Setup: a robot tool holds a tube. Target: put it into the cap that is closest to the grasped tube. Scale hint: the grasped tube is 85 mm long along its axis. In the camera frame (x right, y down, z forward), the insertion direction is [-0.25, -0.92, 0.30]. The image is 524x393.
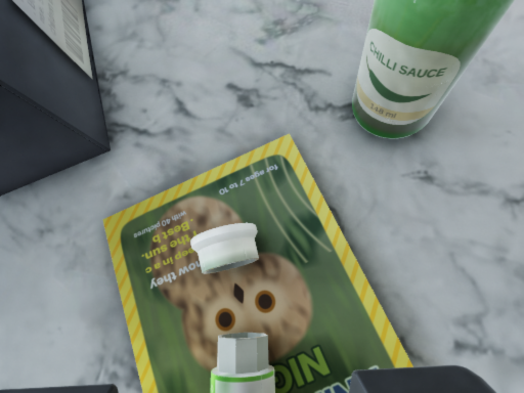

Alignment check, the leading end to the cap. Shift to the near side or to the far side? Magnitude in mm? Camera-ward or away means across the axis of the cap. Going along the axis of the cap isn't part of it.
Unclear from this view: probably between 12.0 mm to the near side and 9.0 mm to the far side. A closer look or another angle would help.
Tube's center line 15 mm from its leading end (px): (242, 371)
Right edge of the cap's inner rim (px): (255, 259)
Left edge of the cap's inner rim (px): (205, 272)
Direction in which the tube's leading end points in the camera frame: [-0.03, -0.94, 0.33]
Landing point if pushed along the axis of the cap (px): (227, 267)
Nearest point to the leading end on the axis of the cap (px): (246, 334)
